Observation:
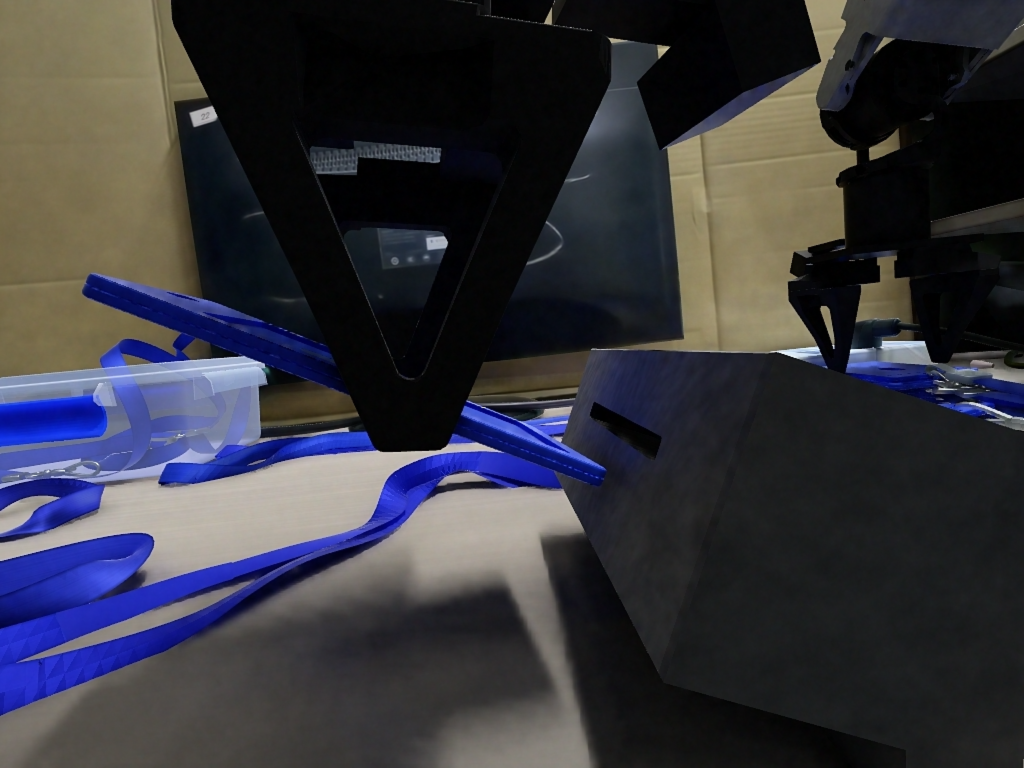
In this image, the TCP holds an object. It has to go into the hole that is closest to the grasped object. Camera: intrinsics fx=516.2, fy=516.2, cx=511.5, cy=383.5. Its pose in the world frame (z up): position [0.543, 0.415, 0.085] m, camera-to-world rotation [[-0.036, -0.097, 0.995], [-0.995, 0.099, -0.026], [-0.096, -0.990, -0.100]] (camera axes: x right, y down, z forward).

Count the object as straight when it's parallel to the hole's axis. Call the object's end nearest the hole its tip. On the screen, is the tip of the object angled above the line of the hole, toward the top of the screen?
No

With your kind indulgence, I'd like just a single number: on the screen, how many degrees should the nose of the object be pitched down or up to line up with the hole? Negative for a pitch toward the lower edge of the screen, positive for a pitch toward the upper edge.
+4°

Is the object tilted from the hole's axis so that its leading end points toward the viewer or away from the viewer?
Away

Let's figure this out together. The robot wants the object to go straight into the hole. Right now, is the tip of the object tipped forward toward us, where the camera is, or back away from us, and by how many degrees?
Back away from us, 10 degrees.

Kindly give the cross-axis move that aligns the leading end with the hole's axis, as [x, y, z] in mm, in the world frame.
[-7.5, -5.1, 11.9]

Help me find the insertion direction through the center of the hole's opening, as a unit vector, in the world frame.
[0.00, -0.92, -0.39]

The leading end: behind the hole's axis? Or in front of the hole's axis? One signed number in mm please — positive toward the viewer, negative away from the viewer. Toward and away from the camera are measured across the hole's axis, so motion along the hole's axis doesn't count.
-9.2

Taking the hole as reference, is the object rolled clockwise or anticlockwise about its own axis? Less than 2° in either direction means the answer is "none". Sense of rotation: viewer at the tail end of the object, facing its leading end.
Anticlockwise

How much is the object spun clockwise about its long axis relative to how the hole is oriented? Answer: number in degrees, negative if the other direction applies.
-3

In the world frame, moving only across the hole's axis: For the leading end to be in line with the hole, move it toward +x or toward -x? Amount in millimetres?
-x, 7.5 mm

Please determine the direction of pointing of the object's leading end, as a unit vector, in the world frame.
[0.17, -0.86, -0.47]

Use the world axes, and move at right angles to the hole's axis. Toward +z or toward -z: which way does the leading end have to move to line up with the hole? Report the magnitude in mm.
+z, 11.9 mm

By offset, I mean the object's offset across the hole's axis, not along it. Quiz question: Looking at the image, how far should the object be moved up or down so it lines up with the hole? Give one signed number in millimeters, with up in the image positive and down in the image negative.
+11.8 mm

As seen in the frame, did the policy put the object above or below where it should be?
Below
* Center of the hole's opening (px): (616, 424)
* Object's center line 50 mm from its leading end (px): (397, 388)
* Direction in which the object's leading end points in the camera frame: [0.90, 0.37, 0.23]
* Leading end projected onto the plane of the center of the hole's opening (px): (596, 461)
